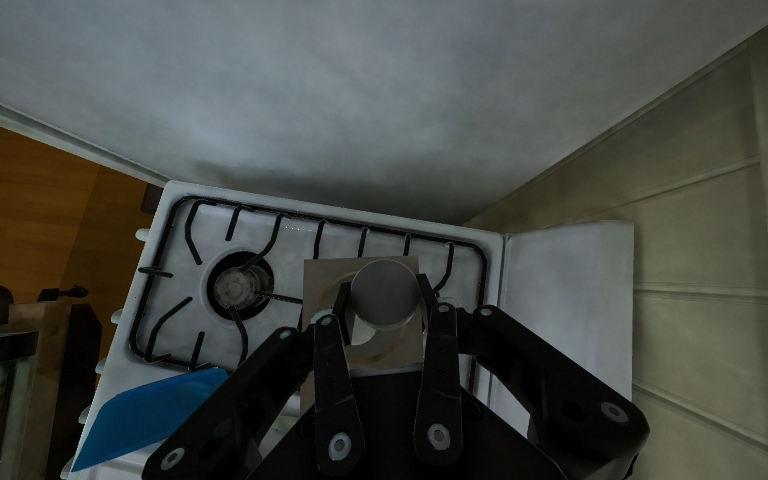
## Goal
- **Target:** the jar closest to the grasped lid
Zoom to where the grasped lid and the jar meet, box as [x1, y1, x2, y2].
[250, 200, 440, 390]
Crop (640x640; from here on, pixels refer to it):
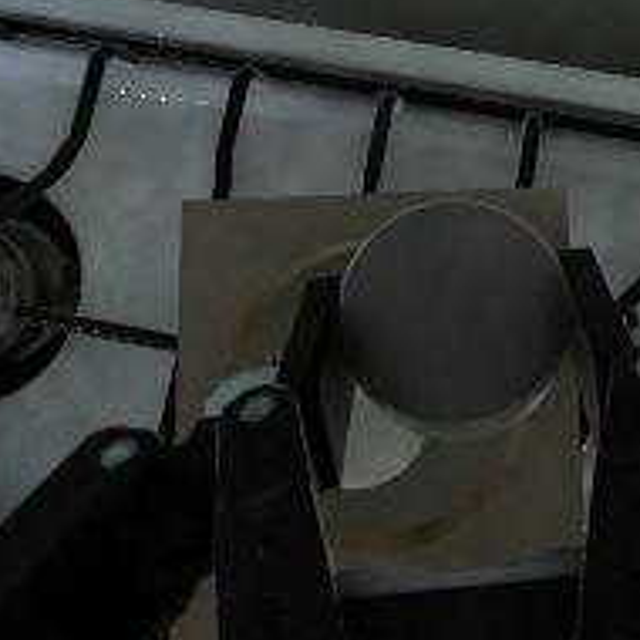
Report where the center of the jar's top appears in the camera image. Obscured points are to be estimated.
(351, 405)
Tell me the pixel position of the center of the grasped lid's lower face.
(455, 324)
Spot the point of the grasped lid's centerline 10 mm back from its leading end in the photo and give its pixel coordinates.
(453, 309)
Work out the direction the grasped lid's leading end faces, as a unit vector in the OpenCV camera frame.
[0.05, 0.49, 0.87]
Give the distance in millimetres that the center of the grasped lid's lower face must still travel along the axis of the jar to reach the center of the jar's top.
Unclear from nearly end-on: about 25 to 46 mm. A side view would help.
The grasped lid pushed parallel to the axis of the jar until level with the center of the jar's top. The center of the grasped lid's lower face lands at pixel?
(457, 310)
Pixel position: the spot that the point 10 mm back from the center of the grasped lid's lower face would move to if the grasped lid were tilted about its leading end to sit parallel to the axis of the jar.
(455, 329)
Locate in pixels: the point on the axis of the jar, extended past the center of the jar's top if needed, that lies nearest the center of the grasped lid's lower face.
(327, 438)
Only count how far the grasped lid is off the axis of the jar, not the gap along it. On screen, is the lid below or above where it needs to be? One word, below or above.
above
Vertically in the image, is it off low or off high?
High
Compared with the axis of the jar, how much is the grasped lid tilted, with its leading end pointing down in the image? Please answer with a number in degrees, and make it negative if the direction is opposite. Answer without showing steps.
21
